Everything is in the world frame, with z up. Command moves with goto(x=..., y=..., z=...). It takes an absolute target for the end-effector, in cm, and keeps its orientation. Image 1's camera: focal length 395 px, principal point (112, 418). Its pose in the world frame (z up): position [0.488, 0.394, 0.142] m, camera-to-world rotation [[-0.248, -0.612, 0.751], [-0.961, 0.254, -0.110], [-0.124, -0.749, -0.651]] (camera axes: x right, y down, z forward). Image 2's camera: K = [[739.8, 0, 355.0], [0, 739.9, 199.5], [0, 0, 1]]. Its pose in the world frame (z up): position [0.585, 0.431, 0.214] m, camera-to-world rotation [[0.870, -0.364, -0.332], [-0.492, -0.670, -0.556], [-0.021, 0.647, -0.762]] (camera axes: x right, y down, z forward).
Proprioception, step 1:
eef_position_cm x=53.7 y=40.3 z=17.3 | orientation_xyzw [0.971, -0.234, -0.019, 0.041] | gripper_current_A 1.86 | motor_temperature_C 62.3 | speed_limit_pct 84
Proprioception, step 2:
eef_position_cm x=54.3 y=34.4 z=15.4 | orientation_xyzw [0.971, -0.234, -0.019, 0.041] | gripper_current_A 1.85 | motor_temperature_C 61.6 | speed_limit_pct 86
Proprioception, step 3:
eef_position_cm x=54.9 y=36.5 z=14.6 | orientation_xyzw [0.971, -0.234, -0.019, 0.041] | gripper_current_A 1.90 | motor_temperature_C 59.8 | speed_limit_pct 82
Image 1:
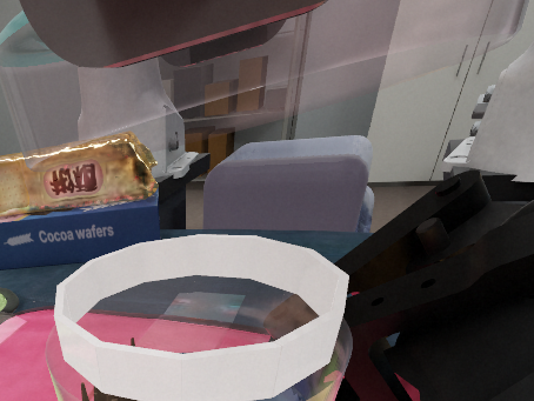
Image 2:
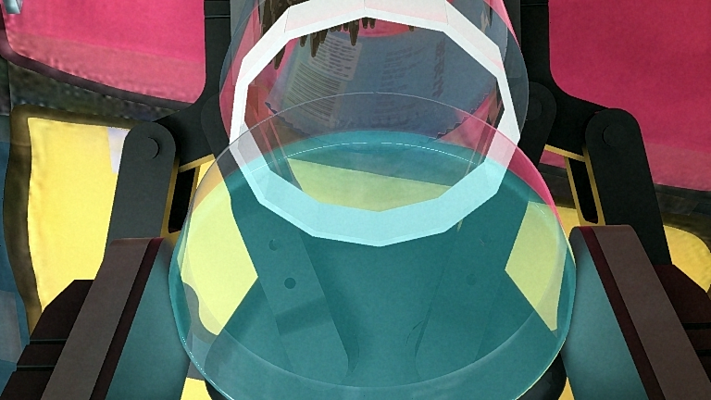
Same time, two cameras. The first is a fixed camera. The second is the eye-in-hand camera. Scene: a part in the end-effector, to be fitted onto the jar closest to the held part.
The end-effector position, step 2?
x=54.3 y=34.4 z=15.4

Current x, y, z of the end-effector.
x=54.9 y=36.5 z=14.6

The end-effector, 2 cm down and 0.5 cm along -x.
goto(x=54.4, y=36.5, z=12.6)

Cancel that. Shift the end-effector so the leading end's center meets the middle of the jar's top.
goto(x=55.1, y=36.9, z=12.3)

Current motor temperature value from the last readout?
59.8 C
